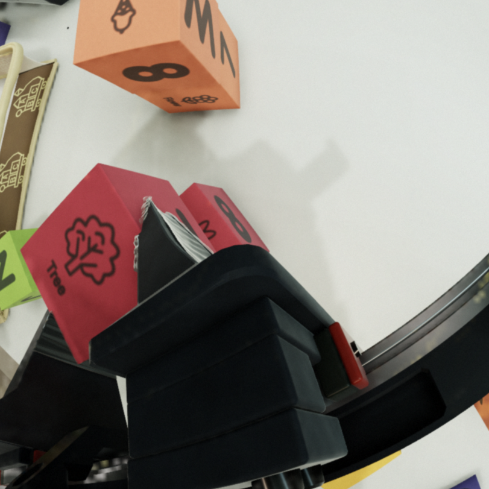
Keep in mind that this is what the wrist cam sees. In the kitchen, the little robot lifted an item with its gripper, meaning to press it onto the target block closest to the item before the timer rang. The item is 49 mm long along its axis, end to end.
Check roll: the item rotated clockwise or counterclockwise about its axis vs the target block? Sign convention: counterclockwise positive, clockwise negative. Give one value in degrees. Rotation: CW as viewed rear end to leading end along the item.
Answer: -2
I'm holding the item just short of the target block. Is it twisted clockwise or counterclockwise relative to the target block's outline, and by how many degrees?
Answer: Clockwise, 2 degrees.
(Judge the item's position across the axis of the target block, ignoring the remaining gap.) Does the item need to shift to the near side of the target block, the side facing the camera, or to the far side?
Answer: near
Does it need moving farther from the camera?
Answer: No.
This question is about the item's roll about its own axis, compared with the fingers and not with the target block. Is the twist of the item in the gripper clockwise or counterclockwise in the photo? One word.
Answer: clockwise
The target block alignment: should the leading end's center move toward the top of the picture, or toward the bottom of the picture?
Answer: down
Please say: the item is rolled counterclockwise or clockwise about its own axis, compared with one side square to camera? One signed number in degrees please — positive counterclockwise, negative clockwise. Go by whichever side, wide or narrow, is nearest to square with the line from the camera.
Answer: 24
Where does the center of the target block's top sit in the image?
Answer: x=187, y=252
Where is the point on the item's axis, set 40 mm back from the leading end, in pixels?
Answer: x=102, y=267
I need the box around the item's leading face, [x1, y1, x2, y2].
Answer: [97, 180, 231, 328]
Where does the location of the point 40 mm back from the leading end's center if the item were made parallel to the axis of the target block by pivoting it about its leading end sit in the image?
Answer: x=104, y=274
